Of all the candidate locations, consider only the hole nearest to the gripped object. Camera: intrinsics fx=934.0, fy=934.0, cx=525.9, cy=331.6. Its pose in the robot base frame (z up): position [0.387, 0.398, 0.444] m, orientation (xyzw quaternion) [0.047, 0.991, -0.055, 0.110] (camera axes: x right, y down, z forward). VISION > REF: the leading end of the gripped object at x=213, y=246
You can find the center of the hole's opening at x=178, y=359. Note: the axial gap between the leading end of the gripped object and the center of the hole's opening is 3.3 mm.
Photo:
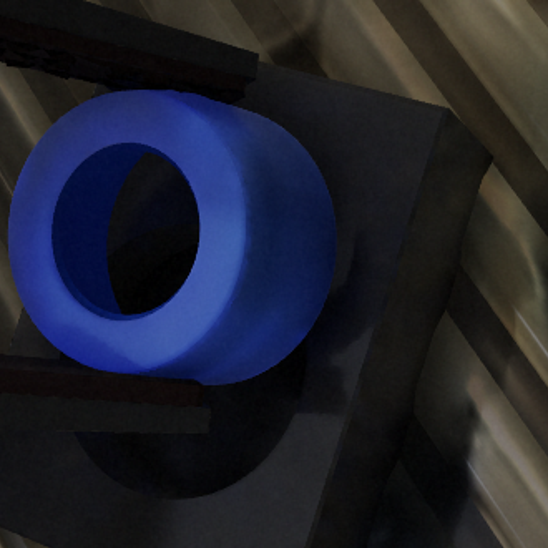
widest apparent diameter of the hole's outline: 278 px
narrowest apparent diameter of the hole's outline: 244 px
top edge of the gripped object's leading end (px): x=238, y=108
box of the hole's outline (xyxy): [59, 223, 306, 499]
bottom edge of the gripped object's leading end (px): x=188, y=381
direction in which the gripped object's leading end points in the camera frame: [0.27, 0.01, 0.96]
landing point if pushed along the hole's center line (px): x=224, y=250
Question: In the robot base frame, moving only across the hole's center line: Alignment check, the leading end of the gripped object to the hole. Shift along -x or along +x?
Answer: +x
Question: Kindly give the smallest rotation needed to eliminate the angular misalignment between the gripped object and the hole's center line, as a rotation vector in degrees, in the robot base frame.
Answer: [5, -3, 0]
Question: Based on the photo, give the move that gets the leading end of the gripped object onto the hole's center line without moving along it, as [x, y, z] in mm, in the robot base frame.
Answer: [9.0, 17.1, 0.0]
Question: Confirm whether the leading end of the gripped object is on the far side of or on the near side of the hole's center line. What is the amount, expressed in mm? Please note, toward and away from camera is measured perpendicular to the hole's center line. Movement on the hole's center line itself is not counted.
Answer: near side, 3.3 mm
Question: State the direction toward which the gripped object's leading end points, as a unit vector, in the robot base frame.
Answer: [-0.06, -0.08, -1.00]
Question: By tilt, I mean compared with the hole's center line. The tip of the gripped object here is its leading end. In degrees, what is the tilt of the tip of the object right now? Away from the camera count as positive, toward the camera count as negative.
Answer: -2°
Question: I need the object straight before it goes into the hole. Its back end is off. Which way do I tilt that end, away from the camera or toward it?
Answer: Toward the camera.
